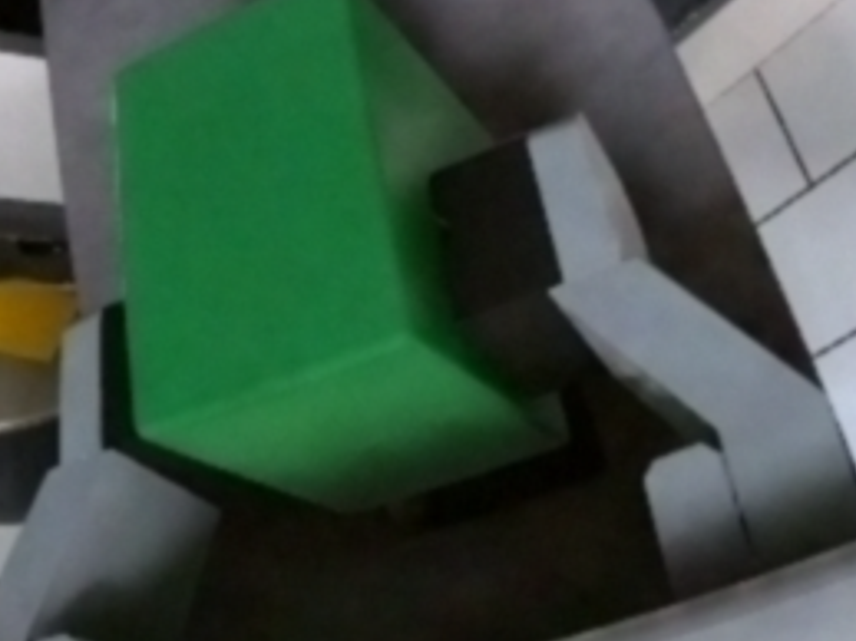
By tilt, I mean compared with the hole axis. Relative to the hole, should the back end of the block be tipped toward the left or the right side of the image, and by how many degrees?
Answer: Toward the right side, 10 degrees
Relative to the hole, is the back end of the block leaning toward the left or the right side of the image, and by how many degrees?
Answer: Toward the left side, 10 degrees
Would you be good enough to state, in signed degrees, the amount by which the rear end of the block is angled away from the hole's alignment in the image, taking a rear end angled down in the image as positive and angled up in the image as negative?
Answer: -2°
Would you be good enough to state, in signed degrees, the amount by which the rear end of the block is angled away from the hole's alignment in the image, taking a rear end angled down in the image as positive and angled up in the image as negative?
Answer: -2°
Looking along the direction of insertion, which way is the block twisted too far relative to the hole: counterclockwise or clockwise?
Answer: clockwise
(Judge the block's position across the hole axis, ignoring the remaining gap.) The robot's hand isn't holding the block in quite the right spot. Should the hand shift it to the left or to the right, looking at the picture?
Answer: It should shift it to the left.
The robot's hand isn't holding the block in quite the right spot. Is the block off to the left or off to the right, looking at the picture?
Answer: It's off to the right.
